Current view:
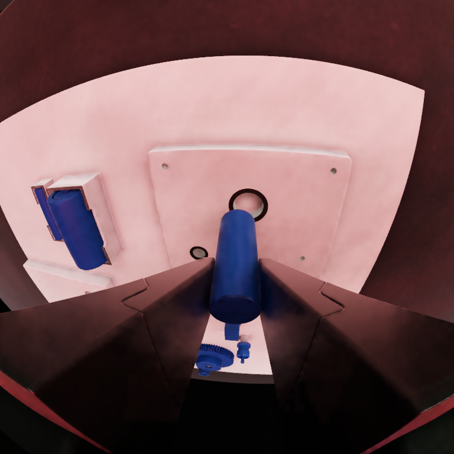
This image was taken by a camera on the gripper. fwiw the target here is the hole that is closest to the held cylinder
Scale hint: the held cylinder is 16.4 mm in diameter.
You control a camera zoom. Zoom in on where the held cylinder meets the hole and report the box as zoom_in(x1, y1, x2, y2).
zoom_in(140, 140, 350, 350)
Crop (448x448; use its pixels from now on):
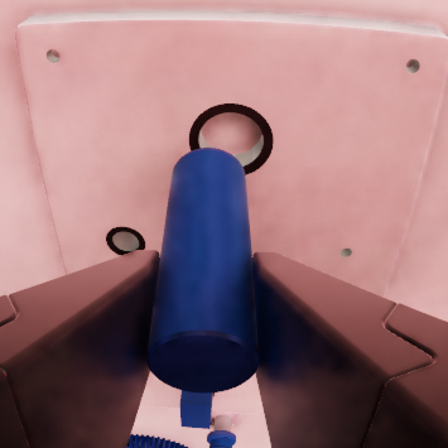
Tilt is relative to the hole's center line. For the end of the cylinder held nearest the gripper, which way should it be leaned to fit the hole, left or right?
left
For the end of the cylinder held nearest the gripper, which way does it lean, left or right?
right
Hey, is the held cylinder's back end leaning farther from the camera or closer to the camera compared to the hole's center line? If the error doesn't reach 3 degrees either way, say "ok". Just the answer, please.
ok
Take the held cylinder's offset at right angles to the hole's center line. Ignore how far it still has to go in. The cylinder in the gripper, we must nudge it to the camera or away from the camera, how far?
Away from the camera, 2 mm.
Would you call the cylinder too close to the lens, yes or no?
Yes
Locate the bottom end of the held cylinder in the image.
(208, 178)
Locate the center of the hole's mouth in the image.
(230, 141)
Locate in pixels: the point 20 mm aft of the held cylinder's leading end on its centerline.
(206, 237)
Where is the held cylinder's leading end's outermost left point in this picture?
(171, 175)
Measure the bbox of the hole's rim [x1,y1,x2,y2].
[198, 112, 263, 169]
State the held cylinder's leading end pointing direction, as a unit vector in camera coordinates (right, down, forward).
[0.05, -0.57, 0.82]
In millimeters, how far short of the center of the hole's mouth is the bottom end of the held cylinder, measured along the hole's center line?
22 mm
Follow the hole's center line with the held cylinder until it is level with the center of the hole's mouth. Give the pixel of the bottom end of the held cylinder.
(214, 132)
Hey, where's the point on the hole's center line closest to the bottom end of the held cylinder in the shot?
(227, 189)
